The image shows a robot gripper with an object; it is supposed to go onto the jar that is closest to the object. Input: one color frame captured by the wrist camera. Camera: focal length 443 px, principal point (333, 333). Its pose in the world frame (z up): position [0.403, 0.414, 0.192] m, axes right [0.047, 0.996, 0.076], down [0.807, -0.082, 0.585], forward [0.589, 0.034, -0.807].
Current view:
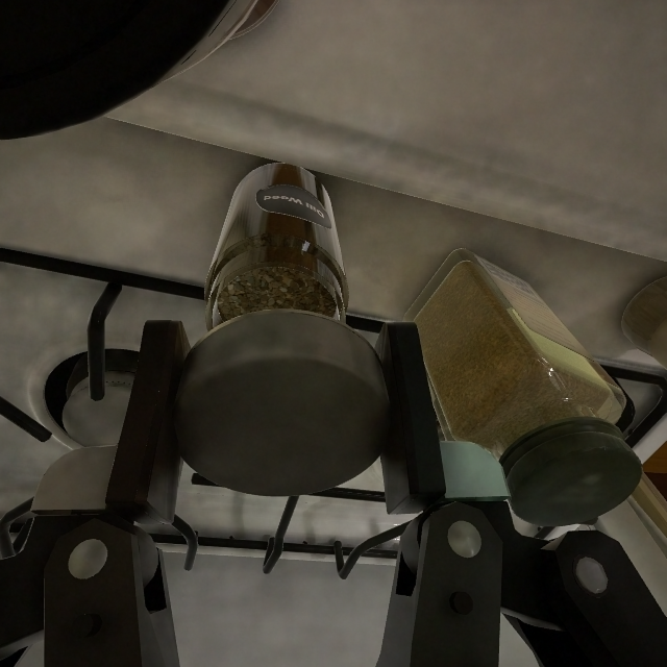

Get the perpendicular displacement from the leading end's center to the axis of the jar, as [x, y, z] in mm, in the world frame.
[2.1, -2.9, 0.0]

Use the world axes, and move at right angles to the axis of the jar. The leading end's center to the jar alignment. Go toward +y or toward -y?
-y

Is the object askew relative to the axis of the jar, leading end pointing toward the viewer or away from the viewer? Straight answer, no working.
Toward

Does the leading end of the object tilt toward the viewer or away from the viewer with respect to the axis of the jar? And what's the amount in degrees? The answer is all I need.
Toward, 3°

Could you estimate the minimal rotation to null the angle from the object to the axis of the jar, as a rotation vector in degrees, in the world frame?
[0, -3, 0]

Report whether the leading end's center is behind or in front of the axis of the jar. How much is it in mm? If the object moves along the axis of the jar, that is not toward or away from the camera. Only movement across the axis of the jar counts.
In front, 2.5 mm

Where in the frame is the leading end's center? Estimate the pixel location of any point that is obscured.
(284, 389)

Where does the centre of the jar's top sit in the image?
(276, 324)

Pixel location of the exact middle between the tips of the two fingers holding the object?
(285, 333)

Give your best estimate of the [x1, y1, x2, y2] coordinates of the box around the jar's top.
[206, 261, 346, 376]

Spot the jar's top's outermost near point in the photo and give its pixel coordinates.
(278, 261)

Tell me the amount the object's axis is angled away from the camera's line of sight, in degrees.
46°

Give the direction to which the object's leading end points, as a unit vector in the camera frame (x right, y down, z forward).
[-0.08, -0.62, 0.78]

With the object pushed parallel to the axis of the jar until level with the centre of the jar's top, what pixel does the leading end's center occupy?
(286, 317)
